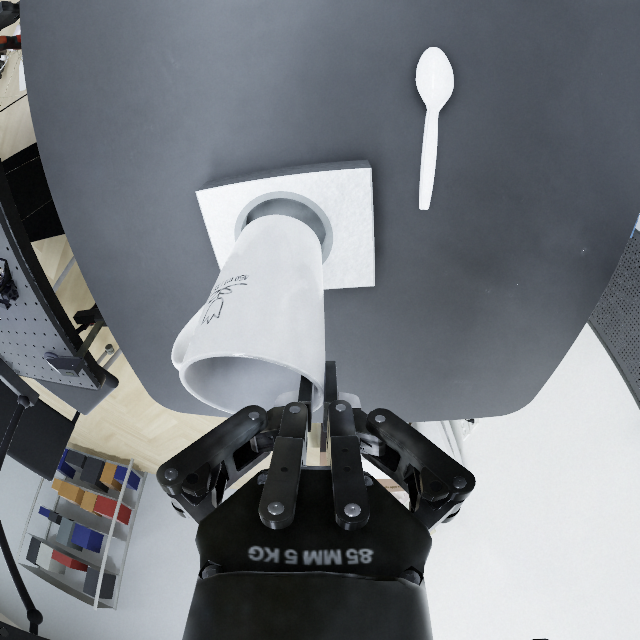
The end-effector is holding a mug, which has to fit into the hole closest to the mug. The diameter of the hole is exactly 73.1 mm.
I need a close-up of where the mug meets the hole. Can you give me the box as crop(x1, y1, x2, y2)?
crop(60, 100, 420, 460)
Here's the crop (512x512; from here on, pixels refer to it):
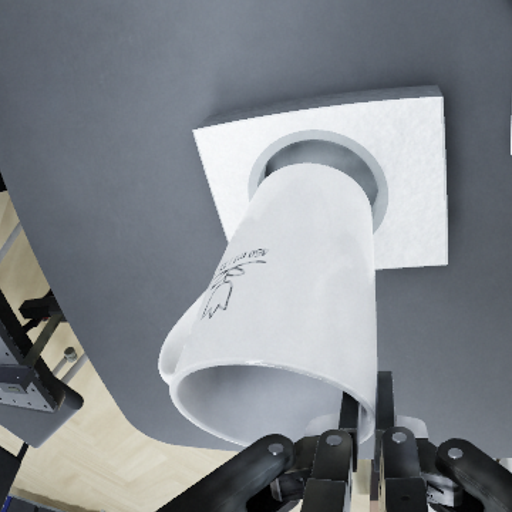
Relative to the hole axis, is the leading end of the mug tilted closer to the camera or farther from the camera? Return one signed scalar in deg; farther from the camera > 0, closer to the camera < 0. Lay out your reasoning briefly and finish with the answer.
If it were straight, the mug would be seen about 30° from end-on
It's seen about 40° from end-on
Its back end leans 40 - 30 = 10° farther from the camera, so its leading end points closer to the camera
Final answer: -10
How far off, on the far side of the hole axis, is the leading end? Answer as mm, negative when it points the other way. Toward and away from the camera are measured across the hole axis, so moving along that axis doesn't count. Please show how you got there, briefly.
Leading end at (312, 211), hole at (317, 196)
Gap along the axis ≈ 12.1 mm
Pushed straight in, it lands at (314, 202)
Its miss has a component of 5.8 px farther from the camera
Scale that way ≈ 1.46 px/mm
Offset = 5.8 / 1.46 = 4.0 mm
Final answer: 4.0
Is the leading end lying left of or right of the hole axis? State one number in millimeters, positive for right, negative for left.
-0.3
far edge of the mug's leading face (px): (300, 252)
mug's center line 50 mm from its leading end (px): (298, 274)
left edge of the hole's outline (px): (258, 181)
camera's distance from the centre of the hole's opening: 27.0 cm
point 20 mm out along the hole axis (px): (312, 213)
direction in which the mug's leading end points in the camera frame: [0.04, -0.78, 0.62]
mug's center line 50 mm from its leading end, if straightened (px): (298, 262)
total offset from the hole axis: 4.0 mm
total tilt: 10 deg
